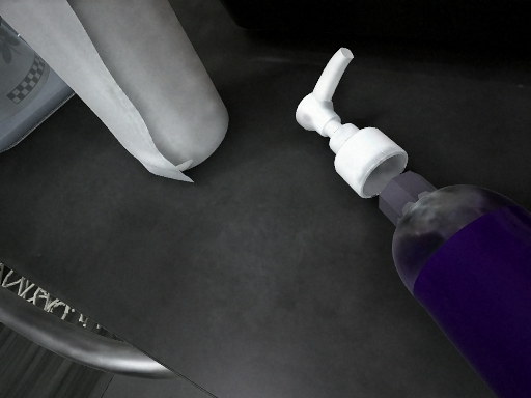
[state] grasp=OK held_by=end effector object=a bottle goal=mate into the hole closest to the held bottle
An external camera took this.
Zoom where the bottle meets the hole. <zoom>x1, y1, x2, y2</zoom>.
<zoom>251, 110, 531, 390</zoom>
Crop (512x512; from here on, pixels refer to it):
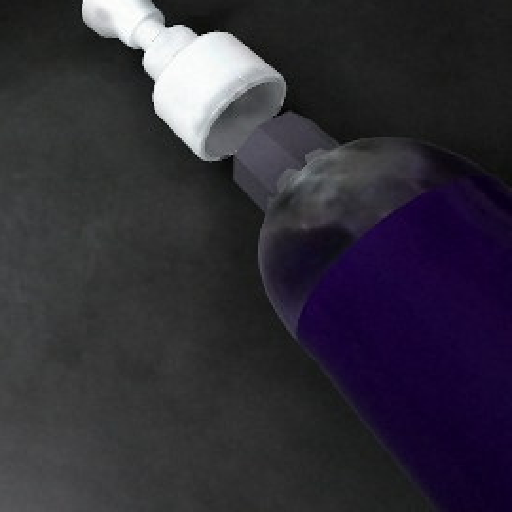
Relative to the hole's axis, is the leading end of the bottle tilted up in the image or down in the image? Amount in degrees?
0.0 degrees
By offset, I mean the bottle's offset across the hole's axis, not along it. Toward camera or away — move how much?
1.8 mm toward the camera.
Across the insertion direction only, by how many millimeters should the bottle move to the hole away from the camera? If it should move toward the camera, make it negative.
-1.8 mm
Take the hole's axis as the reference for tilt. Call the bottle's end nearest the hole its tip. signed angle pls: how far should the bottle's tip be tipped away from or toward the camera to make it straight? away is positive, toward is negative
-12.8°
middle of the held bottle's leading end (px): (271, 150)
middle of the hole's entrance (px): (243, 121)
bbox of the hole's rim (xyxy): [203, 81, 281, 156]
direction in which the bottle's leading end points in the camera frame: [-0.36, -0.60, 0.71]
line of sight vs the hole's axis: 65.8 degrees
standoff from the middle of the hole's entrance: 9.6 mm
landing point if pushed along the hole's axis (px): (244, 124)
